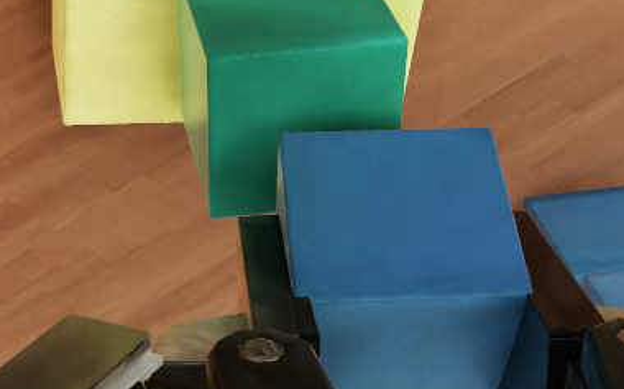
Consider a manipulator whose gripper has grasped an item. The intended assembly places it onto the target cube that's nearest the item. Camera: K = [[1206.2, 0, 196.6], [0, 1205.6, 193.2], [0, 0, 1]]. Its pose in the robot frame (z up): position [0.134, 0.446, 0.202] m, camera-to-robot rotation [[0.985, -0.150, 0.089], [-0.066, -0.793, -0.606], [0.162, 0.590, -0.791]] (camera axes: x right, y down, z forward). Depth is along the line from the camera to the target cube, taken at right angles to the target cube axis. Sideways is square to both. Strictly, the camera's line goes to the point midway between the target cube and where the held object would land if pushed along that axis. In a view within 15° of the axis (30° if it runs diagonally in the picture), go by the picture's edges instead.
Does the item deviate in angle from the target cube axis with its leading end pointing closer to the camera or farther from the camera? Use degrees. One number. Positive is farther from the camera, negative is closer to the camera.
-7
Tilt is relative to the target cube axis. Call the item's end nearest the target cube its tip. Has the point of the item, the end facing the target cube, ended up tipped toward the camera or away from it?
Toward the camera
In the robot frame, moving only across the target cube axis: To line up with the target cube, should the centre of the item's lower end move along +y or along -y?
+y
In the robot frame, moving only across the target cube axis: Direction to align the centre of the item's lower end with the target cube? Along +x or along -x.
-x
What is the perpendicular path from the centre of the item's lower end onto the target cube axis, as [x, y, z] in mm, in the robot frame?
[-7.8, 7.0, 0.0]
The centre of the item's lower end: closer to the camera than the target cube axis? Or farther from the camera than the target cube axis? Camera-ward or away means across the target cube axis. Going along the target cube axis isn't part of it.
farther
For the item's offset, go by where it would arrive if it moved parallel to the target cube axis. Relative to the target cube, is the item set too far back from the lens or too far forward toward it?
Too far back from the lens, 9 mm.
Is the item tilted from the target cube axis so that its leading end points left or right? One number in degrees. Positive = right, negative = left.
12
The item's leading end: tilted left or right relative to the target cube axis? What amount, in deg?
right, 12°
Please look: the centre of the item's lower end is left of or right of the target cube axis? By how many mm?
right, 5 mm
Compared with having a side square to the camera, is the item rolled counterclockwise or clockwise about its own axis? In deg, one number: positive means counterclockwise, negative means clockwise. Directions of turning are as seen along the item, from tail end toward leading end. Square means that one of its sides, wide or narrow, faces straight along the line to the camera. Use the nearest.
-11
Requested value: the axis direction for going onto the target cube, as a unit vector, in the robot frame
[0.00, 0.00, -1.00]
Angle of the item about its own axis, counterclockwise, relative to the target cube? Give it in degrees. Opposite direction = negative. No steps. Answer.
1
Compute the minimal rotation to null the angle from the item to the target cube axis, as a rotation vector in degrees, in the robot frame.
[-11, 9, 0]
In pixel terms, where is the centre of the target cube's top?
[306, 133]
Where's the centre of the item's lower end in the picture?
[375, 201]
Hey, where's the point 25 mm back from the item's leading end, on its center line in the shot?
[398, 343]
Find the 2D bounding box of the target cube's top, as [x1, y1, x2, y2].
[206, 37, 412, 222]
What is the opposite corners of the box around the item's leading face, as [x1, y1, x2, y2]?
[272, 124, 492, 268]
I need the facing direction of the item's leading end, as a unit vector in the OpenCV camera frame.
[-0.02, -0.74, 0.67]
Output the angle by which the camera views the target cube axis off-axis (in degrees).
37°
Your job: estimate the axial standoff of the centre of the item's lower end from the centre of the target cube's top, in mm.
9 mm
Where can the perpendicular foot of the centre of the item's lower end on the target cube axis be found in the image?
[322, 169]
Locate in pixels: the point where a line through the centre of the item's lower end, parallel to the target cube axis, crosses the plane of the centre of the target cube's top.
[358, 164]
